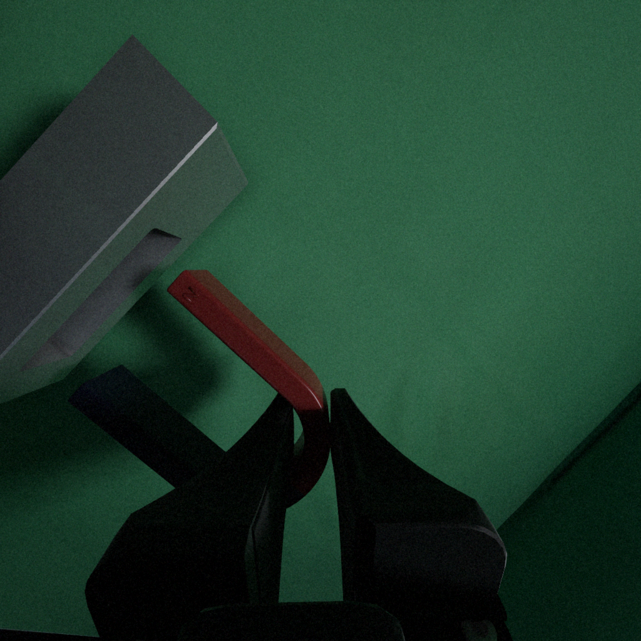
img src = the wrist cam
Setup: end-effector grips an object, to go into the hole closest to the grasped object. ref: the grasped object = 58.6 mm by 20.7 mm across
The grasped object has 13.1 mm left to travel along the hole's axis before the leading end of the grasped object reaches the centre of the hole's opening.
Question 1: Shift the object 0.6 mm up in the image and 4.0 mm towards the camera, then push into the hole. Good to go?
No. Turn the object 4 deg clockwise, as seen from its rear end. Then make that move, and push it straight in.

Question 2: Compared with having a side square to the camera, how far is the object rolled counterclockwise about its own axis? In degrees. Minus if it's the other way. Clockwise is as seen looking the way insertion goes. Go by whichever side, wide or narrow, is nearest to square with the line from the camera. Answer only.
29

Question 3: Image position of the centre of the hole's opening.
[107, 299]

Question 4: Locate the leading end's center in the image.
[140, 330]

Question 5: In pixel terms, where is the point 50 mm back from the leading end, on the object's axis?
[248, 424]

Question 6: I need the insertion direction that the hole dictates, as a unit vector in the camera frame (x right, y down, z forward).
[-0.71, -0.69, -0.13]

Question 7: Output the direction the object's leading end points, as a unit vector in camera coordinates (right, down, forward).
[-0.71, -0.69, -0.13]

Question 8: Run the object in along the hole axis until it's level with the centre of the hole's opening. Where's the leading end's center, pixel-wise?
[109, 303]

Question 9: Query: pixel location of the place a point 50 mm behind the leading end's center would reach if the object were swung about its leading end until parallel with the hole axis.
[248, 424]
